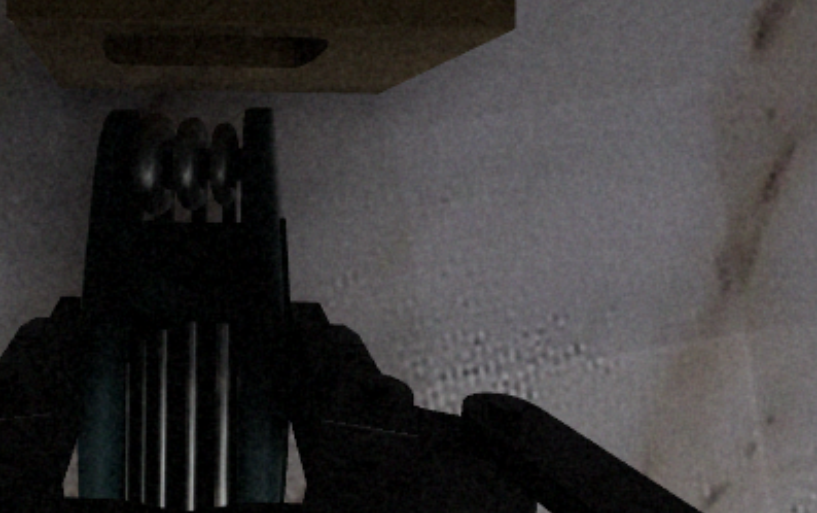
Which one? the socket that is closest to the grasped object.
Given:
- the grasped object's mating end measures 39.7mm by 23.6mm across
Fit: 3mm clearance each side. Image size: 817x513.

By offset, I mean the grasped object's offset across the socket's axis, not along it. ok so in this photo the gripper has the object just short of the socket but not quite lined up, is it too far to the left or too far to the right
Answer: too far to the left
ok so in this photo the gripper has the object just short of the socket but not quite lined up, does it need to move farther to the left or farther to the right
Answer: farther to the right
